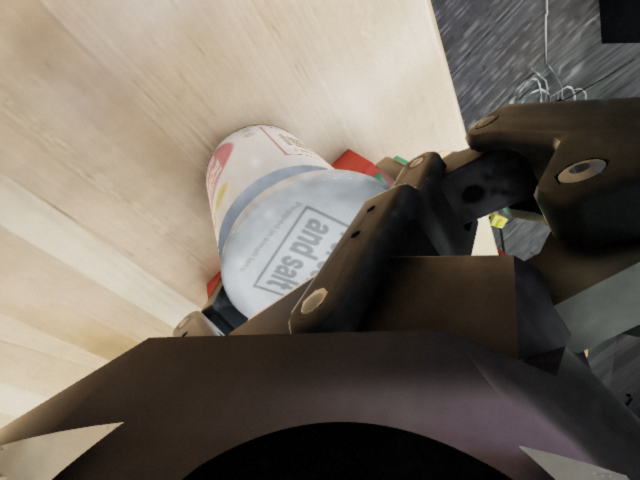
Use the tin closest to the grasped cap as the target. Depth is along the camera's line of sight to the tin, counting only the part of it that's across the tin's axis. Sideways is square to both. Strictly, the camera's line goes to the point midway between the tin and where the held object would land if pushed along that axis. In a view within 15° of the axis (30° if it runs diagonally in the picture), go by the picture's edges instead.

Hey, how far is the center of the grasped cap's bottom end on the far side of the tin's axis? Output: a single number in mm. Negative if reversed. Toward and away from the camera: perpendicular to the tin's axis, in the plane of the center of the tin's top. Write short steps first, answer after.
Leading end at (324, 259), tin at (298, 240)
Gap along the axis ≈ 27.1 mm
Pushed straight on, it lands at (303, 229)
Its miss has a component of 7.1 px closer to the camera
Scale that way ≈ 1.73 px/mm
Offset = 7.1 / 1.73 = 4.1 mm
Final answer: -4.1
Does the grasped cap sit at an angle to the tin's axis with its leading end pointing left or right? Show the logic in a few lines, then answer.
Leading end at (324, 259)
10 mm back along its center line: (328, 275)
If it were straight, that would be at (333, 273)
The difference has a component of 4.9 px left
At about 2.63 px/mm, that's 4.9 / 2.63 = 1.9 mm
Its back end leans asin(1.9 / 10) = 11° that way, so its leading end points right
Final answer: Right
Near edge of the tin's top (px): (257, 178)
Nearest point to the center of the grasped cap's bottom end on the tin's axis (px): (318, 272)
